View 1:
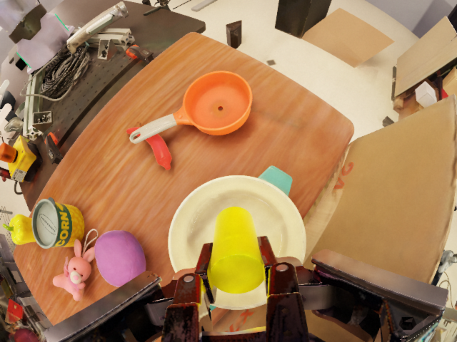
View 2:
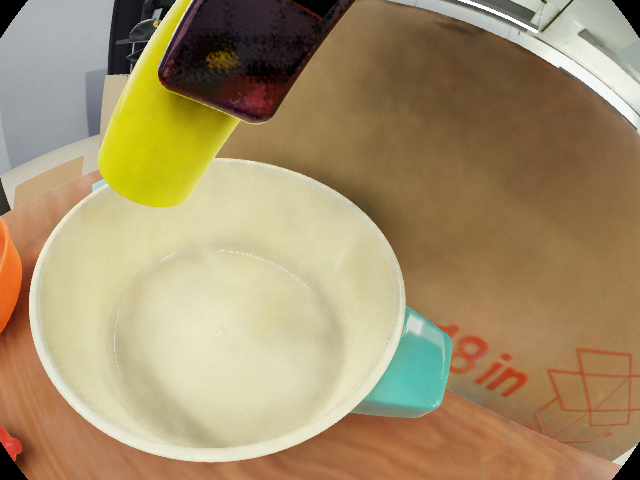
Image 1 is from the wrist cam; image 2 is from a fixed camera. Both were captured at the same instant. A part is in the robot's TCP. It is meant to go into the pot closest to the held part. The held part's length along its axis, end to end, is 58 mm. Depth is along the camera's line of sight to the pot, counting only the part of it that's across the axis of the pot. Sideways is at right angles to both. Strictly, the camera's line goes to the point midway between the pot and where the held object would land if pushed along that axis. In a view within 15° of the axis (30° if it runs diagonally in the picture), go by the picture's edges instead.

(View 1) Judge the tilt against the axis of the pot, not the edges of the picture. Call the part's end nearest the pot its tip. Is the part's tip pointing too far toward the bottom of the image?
No
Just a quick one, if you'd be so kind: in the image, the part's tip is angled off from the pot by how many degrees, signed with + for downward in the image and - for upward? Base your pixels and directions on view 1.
-29°
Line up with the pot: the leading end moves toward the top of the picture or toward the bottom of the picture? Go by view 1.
Down
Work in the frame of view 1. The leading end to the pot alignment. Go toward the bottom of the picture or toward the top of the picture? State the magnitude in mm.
18.4 mm down
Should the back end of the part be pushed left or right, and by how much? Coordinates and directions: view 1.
Left, 2°
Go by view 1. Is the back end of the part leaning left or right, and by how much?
Right, 2°
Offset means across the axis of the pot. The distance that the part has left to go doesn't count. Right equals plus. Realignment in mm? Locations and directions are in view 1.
2.4 mm
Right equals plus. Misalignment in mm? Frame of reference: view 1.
-2.4 mm
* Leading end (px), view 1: [234, 223]
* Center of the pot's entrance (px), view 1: [237, 244]
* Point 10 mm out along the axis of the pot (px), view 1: [237, 245]
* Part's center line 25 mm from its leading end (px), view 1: [235, 241]
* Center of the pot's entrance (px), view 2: [211, 234]
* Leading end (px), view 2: [146, 169]
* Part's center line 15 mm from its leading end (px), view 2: [169, 123]
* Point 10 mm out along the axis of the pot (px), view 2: [211, 207]
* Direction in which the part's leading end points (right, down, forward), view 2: [-0.66, 0.64, 0.39]
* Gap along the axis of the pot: 21.3 mm
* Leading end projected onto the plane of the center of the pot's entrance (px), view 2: [156, 232]
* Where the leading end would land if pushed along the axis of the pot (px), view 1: [234, 223]
